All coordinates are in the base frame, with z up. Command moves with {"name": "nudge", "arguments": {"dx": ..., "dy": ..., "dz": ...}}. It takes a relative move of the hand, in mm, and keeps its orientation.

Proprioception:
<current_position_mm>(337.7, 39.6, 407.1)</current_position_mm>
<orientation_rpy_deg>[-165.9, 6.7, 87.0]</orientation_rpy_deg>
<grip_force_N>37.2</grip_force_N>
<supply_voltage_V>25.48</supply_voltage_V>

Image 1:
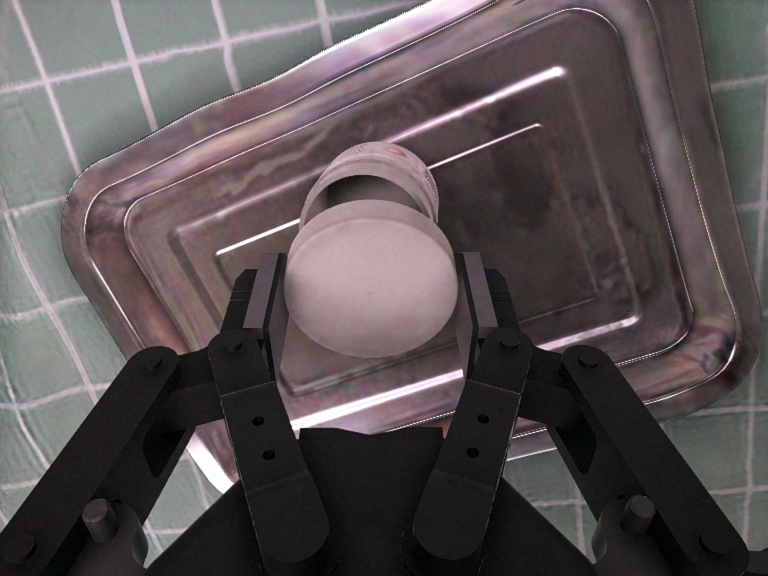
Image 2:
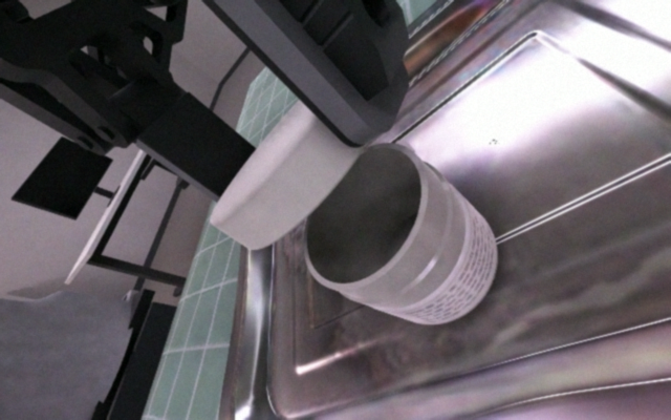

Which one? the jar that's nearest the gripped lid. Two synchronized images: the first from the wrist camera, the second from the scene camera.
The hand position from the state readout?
(337.7, 39.6, 407.1)
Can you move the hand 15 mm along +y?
{"name": "nudge", "arguments": {"dx": 0.0, "dy": 15.0, "dz": 0.0}}
